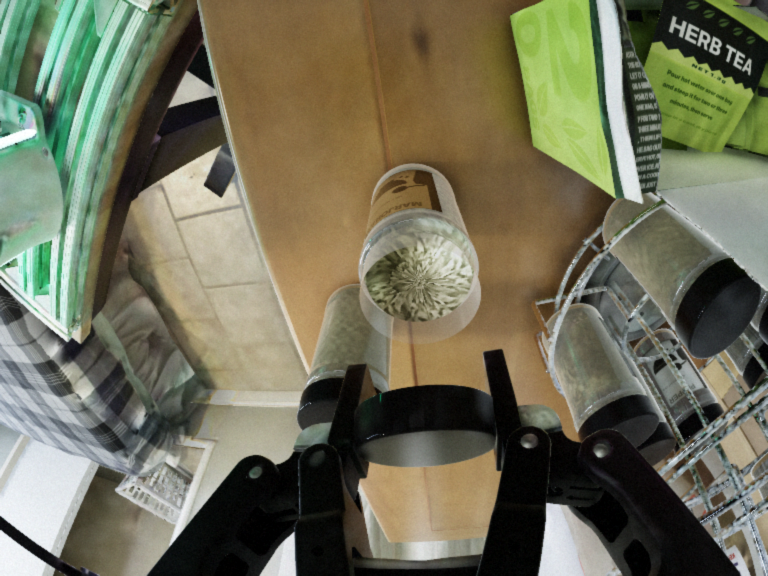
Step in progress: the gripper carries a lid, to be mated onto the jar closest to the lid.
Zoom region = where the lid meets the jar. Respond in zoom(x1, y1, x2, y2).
zoom(240, 130, 610, 500)
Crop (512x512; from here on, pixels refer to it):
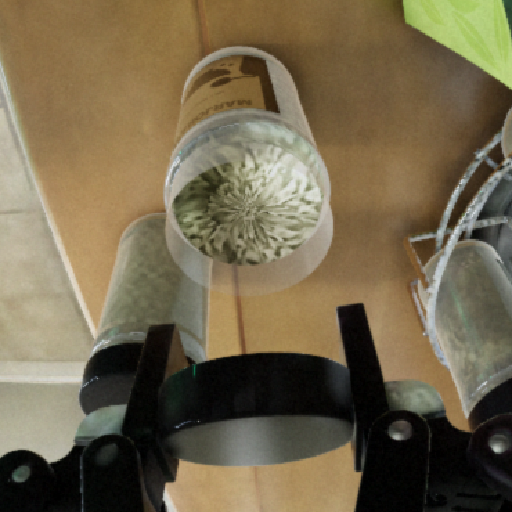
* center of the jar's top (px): [248, 209]
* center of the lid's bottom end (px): [256, 393]
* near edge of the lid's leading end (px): [254, 352]
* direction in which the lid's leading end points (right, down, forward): [-0.01, -0.75, 0.66]
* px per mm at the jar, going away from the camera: 3.3
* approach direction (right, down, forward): [0.04, -0.57, 0.82]
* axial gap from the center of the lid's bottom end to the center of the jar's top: 38 mm
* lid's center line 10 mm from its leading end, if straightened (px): [257, 430]

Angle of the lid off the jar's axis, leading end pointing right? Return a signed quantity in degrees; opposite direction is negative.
-1

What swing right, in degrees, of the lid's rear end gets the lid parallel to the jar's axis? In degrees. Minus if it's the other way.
-1

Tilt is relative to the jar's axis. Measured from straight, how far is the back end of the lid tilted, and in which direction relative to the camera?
14°, away from the camera

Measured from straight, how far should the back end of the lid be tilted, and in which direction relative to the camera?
14°, toward the camera

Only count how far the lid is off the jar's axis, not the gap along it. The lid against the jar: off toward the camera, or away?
away

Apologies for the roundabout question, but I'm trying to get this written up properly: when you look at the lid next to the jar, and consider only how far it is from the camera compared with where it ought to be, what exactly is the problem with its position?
It's too far from the camera
